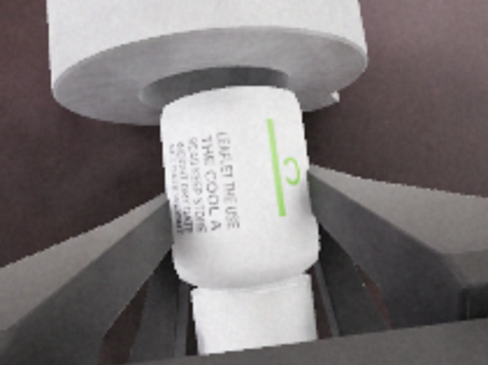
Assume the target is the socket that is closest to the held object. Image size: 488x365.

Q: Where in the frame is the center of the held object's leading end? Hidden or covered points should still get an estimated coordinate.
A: [229, 103]
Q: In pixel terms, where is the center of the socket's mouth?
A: [216, 91]
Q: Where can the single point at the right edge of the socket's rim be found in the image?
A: [291, 83]
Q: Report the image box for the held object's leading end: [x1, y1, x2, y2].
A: [162, 82, 295, 119]
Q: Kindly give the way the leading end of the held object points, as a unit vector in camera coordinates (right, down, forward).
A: [-0.13, -0.98, 0.17]
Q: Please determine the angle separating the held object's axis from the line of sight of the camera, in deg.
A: 76
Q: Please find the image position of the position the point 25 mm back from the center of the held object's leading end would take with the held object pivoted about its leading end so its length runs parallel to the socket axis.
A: [241, 207]
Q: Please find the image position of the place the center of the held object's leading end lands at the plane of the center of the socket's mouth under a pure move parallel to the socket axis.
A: [226, 83]
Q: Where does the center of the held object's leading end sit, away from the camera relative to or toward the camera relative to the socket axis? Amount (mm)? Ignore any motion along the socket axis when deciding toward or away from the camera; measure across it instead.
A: 7 mm toward
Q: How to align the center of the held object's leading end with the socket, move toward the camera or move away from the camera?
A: away
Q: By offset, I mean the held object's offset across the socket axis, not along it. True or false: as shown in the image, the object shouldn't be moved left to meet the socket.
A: False
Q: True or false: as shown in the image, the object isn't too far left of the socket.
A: True
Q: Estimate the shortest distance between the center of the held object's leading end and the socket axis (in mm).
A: 7
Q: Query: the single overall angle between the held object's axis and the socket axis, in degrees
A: 0
